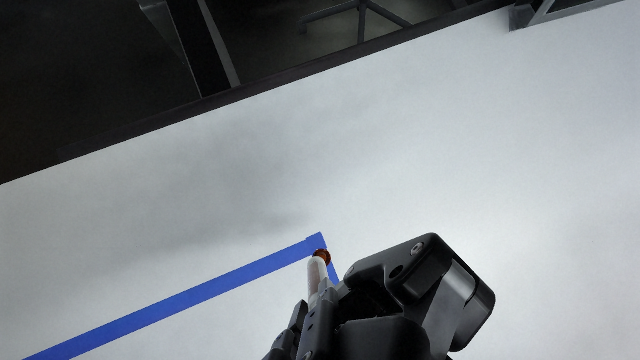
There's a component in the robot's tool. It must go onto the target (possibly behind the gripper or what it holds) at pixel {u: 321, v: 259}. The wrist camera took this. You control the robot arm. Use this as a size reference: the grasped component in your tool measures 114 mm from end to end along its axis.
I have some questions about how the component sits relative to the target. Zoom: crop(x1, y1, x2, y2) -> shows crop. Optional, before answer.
crop(260, 210, 360, 310)
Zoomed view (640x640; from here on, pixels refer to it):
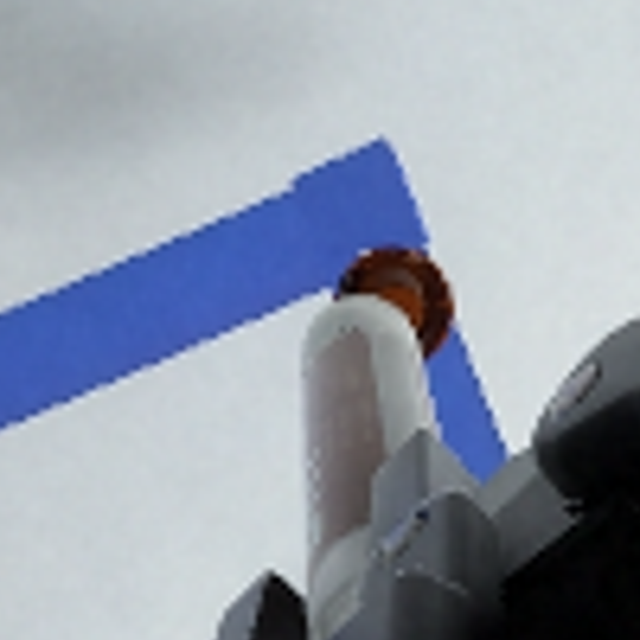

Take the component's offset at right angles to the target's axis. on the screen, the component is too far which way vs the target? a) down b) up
a

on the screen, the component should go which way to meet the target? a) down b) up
b

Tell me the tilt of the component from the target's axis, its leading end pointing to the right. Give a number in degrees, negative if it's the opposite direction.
0

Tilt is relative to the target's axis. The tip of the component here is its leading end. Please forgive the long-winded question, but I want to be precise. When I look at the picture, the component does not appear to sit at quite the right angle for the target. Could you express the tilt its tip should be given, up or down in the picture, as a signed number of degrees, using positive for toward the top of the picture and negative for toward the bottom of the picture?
-8°

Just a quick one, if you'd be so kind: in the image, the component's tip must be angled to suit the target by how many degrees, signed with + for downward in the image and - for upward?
+8°
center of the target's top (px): (396, 313)
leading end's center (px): (359, 353)
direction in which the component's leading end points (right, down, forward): [-0.06, 0.02, 1.00]
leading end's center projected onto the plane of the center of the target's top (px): (358, 347)
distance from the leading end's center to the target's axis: 7.7 mm
